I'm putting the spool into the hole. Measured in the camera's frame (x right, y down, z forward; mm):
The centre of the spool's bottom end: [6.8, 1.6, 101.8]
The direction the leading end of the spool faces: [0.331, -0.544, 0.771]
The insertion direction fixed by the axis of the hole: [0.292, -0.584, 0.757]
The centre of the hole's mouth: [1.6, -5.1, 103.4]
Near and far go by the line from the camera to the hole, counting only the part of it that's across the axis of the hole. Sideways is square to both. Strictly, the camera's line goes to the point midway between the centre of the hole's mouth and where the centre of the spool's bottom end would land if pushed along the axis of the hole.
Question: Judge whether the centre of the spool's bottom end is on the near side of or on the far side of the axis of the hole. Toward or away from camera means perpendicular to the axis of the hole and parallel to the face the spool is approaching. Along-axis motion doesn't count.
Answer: Far side
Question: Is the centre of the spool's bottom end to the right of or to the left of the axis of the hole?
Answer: Right
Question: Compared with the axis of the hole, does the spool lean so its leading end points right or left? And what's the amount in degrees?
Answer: Right, 3°
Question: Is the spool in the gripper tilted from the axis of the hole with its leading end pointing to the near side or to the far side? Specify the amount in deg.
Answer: Far side, 1°
